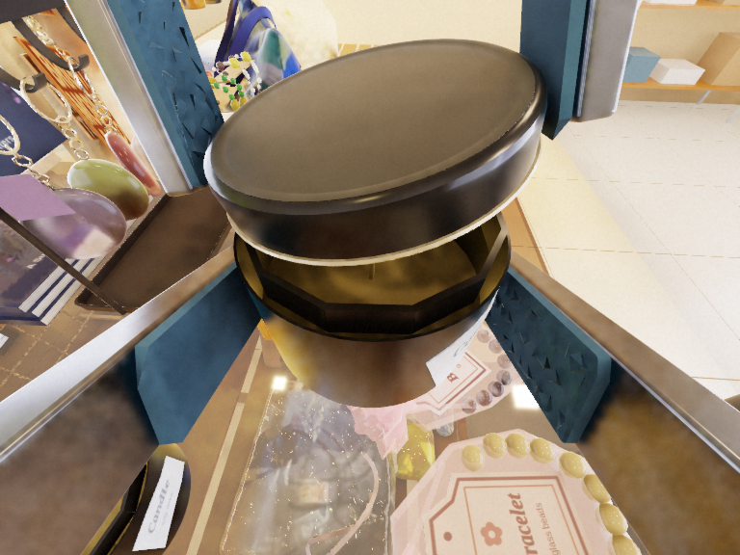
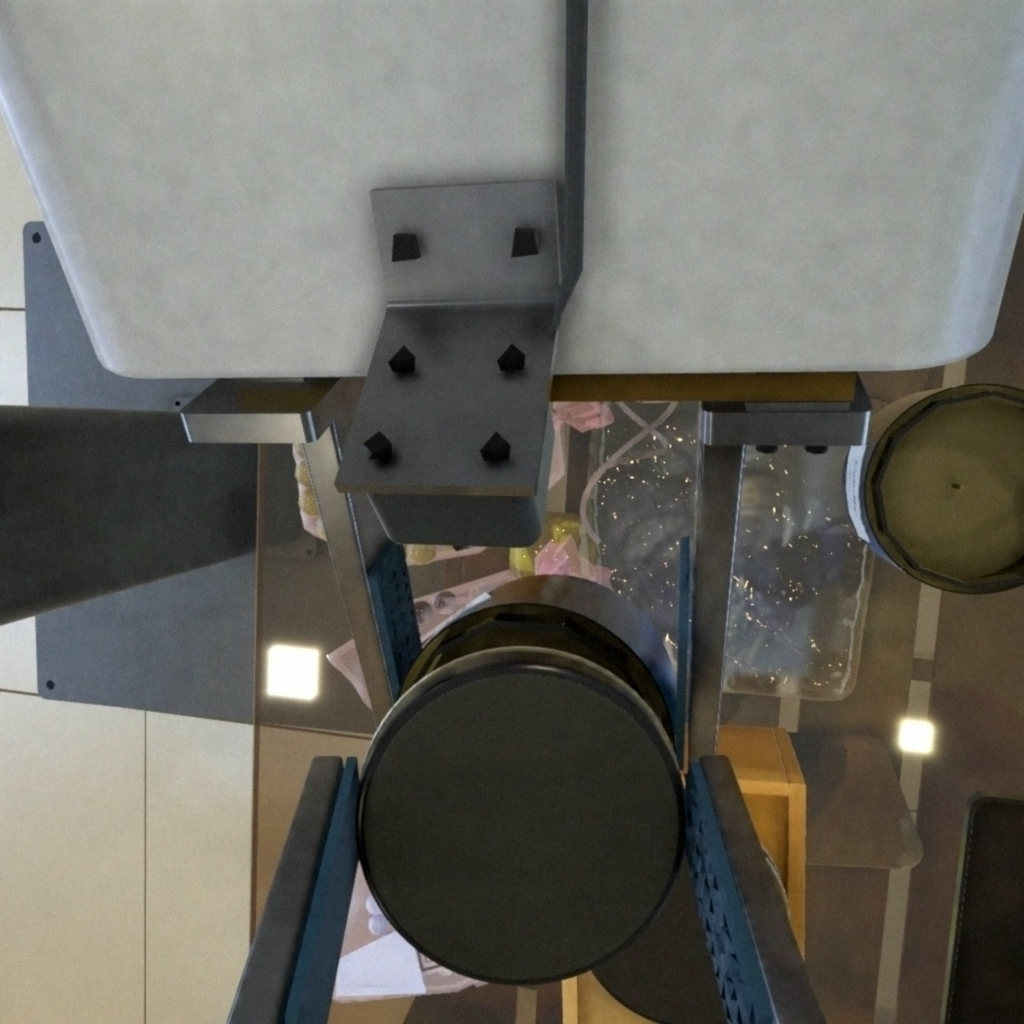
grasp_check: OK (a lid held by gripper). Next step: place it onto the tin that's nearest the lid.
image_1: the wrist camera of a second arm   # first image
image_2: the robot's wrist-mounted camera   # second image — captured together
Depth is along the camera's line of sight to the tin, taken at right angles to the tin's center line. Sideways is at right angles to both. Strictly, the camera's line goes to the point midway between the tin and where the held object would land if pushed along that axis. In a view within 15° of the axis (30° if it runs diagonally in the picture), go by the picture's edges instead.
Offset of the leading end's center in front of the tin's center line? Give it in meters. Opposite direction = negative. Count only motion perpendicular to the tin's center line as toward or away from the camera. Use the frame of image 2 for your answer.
-0.007

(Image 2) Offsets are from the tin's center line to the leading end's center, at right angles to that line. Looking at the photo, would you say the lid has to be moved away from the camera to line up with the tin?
No

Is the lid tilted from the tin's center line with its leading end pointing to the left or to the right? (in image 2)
Left

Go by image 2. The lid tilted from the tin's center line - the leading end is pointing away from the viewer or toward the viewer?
Away

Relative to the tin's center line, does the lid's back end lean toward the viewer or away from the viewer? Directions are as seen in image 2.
Toward
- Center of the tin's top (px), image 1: [372, 204]
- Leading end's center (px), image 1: [370, 149]
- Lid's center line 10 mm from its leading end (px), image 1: [360, 102]
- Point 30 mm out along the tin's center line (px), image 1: [375, 39]
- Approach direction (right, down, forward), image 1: [-0.01, 0.64, 0.77]
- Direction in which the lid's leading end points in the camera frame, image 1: [0.20, 0.60, 0.77]
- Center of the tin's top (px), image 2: [525, 751]
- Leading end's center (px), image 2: [520, 806]
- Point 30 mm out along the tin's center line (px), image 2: [494, 814]
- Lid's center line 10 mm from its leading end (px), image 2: [521, 827]
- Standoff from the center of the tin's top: 0.009 m
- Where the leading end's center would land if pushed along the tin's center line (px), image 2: [528, 788]
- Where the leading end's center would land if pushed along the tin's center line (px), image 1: [370, 184]

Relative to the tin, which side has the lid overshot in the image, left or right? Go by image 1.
Left

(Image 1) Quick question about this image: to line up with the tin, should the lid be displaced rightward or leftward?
It should be displaced rightward.
